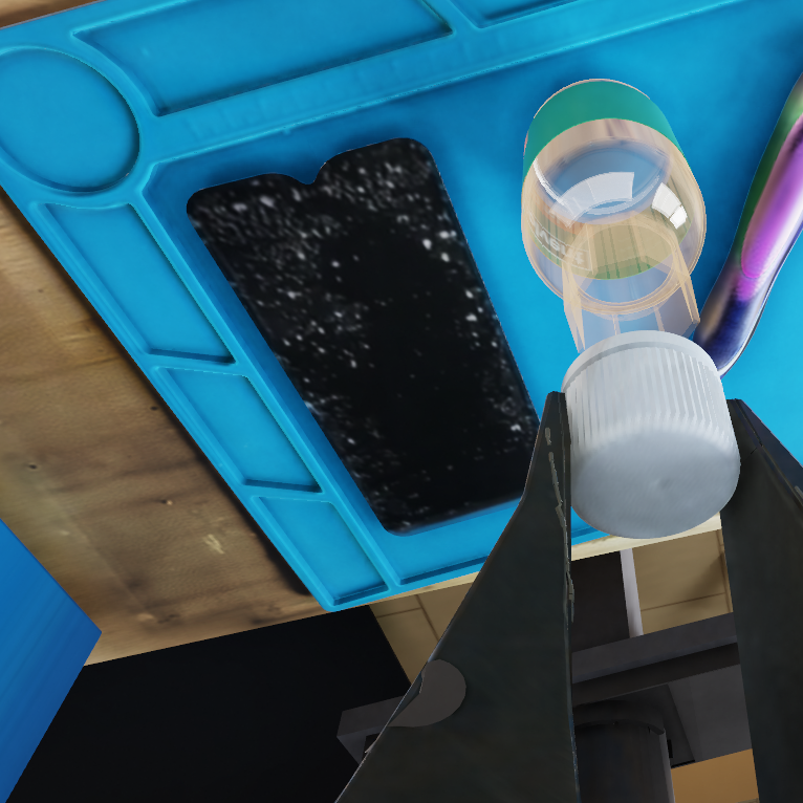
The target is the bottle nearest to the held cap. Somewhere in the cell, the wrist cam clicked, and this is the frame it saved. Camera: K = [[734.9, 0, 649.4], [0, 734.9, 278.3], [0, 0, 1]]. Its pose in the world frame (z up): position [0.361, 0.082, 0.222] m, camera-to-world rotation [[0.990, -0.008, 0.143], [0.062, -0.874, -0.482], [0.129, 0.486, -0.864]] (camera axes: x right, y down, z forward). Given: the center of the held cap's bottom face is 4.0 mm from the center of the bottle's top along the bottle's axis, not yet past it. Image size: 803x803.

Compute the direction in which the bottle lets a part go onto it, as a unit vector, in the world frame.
[0.00, 0.00, -1.00]
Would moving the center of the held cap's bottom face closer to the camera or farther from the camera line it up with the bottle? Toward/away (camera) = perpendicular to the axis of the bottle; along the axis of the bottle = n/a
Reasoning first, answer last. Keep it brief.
Leading end at [640, 392], bottle at [633, 316]
Gap along the axis ≈ 4.0 mm
Pushed straight on, it lands at [638, 380]
Its miss has a component of 64.1 px farther from the camera
Scale that way ≈ 4.14 px/mm
Offset = 64.1 / 4.14 = 15.5 mm
Answer: Closer
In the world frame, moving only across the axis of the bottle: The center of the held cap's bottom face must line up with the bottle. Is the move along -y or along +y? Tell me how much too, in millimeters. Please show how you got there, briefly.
Move right ≈ 1.5 mm, along [0.98, 0.21, 0.00]
Move farther from the camera ≈ -15.5 mm, along [0.21, -0.98, 0.00]
y: 1.5 × 0.21 + -15.5 × -0.98 = 15.5 mm
Answer: 15.5 mm +y
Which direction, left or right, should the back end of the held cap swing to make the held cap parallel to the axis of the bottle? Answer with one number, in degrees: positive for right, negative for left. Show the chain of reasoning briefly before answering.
Leading end at [640, 392]
20 mm back along its center line: [651, 471]
If it were straight, that would be at [654, 463]
The difference has a component of 3.8 px left
At about 5.69 px/mm, that's 3.8 / 5.69 = 0.7 mm
Its back end leans asin(0.7 / 20) = 2° that way, so its leading end points right
Answer: 2
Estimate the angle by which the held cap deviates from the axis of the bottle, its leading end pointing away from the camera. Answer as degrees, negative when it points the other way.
-5
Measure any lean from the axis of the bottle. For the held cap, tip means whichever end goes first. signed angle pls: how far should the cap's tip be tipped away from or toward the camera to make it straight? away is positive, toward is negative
+5°
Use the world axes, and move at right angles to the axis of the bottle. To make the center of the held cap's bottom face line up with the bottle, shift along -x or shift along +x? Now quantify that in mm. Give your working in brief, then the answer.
Move right ≈ 1.5 mm, along [0.98, 0.21, 0.00]
Move farther from the camera ≈ -15.5 mm, along [0.21, -0.98, 0.00]
x: 1.5 × 0.98 + -15.5 × 0.21 = -1.8 mm
Answer: 1.8 mm -x
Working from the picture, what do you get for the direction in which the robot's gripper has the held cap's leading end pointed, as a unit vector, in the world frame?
[0.01, 0.09, -1.00]
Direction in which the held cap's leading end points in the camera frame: [-0.11, -0.56, 0.82]
